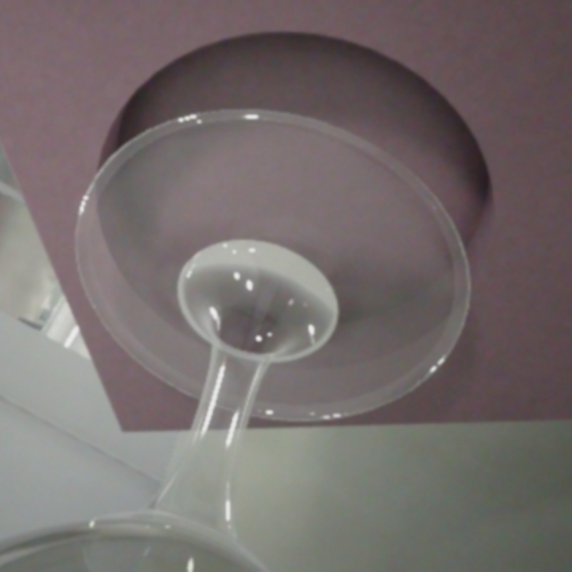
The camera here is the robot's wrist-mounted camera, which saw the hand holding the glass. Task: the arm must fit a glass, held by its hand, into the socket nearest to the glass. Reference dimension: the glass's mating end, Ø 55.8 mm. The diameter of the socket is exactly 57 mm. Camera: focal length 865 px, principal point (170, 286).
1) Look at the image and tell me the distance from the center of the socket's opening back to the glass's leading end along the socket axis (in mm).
7 mm
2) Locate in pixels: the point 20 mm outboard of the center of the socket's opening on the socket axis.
(264, 307)
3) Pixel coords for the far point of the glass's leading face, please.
(234, 402)
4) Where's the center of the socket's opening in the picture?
(284, 222)
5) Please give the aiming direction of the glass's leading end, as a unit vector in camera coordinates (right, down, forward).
[0.27, -0.64, 0.72]
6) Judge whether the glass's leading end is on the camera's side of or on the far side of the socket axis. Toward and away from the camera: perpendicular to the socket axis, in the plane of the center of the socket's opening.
far side
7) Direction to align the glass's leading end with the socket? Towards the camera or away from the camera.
towards
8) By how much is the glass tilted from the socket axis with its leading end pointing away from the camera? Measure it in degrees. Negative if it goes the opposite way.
-4.1
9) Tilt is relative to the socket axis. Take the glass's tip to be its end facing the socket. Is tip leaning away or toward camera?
toward
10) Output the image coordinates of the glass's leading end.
(263, 279)
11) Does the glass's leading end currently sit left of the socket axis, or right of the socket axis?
left
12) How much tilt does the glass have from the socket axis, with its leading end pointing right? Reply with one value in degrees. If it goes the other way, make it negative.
+1.7
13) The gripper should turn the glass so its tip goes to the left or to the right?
So the tip goes to the left.
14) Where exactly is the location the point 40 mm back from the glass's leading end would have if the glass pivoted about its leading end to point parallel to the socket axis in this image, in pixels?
(208, 500)
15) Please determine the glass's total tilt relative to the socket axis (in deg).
4.5°
